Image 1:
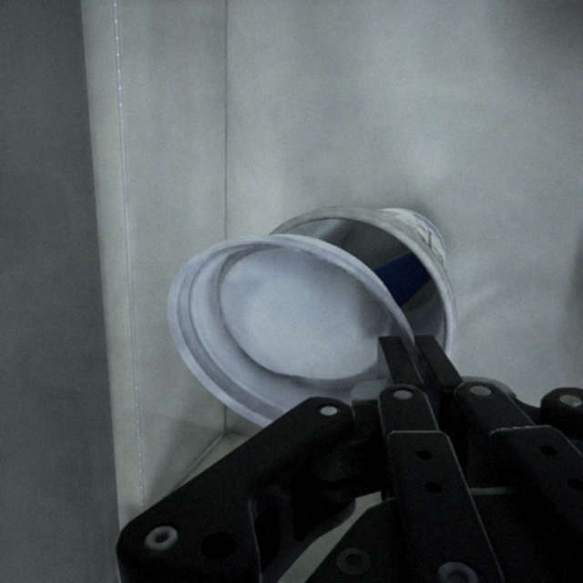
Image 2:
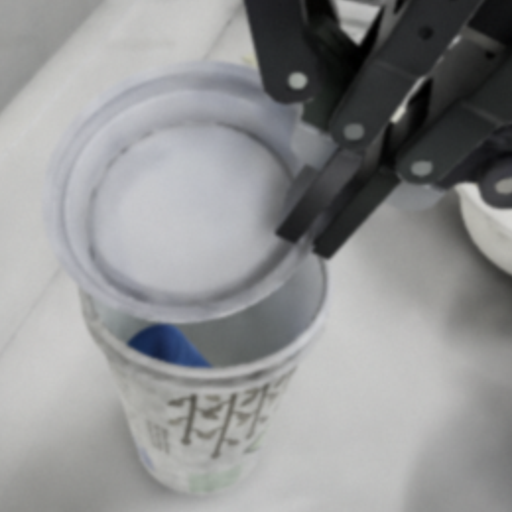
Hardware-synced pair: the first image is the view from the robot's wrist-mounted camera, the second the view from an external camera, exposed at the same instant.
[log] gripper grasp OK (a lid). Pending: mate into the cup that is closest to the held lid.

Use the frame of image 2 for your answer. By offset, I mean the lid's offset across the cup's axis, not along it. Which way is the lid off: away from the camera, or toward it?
away
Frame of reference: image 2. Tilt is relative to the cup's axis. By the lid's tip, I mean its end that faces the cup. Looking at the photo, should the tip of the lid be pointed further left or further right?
It should be pointed further left.
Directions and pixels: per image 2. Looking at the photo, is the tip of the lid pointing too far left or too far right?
It's pointing too far right.
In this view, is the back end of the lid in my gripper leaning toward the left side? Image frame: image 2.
Yes
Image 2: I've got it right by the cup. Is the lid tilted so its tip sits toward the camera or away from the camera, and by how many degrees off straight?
Tip away from the camera, 20°
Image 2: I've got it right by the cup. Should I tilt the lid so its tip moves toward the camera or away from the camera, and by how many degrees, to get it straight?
Tip toward the camera, 20°
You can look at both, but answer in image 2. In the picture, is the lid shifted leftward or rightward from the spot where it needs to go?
It's shifted leftward.
